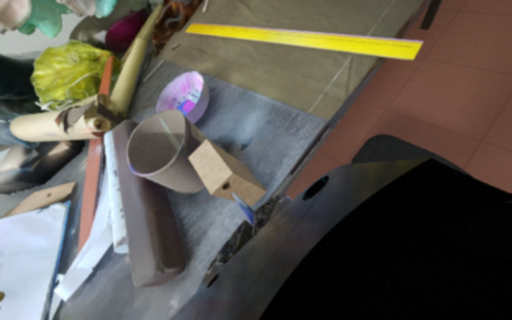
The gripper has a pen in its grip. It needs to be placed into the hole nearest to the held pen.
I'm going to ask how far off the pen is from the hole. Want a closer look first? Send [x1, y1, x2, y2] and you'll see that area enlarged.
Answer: [180, 130, 280, 230]
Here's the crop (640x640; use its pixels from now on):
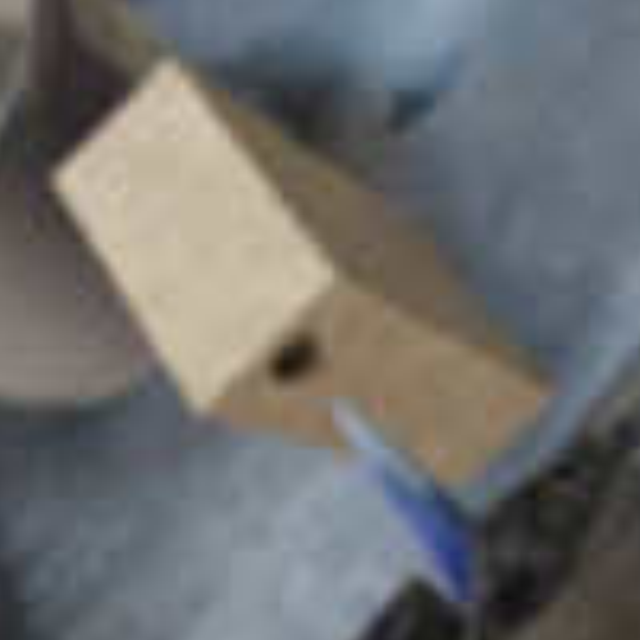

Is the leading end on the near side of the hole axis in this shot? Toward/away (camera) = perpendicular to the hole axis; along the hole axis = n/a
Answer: yes

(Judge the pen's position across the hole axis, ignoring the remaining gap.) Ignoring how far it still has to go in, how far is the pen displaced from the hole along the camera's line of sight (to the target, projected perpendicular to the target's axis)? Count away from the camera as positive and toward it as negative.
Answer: -3 mm
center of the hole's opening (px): [302, 356]
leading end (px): [334, 398]
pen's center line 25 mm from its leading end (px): [447, 534]
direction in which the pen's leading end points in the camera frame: [-0.64, -0.64, 0.42]
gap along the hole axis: 11 mm
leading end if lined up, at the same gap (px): [338, 408]
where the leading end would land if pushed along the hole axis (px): [298, 346]
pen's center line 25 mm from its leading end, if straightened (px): [433, 538]
